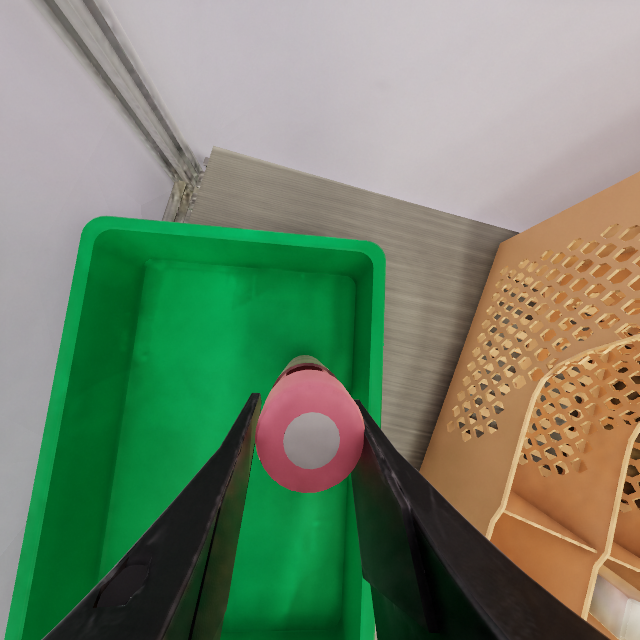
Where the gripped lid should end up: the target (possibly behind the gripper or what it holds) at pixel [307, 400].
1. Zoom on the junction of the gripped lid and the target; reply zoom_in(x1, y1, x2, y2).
zoom_in(200, 310, 390, 500)
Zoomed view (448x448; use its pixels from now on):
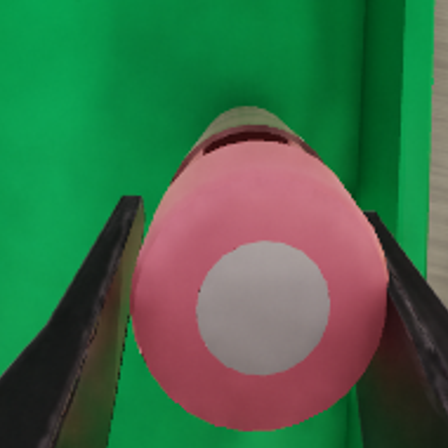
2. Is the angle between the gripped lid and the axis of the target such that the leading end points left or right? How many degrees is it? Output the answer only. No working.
Left, 1°
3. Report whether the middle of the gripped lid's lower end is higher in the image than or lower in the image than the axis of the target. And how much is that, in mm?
Lower, 3.4 mm
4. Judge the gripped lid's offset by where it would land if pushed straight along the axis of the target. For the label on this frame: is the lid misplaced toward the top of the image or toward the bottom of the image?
Bottom
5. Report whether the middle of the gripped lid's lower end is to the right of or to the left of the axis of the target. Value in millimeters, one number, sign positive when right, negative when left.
0.5
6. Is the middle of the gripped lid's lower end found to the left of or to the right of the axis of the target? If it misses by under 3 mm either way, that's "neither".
neither
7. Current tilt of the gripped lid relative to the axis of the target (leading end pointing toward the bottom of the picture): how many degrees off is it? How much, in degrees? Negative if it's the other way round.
-6
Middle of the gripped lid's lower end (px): [256, 246]
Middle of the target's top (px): [252, 212]
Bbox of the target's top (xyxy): [164, 124, 338, 304]
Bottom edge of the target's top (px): [252, 305]
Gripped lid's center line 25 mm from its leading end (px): [263, 308]
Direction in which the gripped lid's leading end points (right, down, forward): [-0.10, 0.01, 1.00]
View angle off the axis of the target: 13°
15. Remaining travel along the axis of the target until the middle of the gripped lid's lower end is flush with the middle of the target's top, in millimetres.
Unclear when looking along the axis: roughly 5 to 20 mm. A side view would settle it.
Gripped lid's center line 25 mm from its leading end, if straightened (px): [261, 291]
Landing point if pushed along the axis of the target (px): [254, 227]
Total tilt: 6°
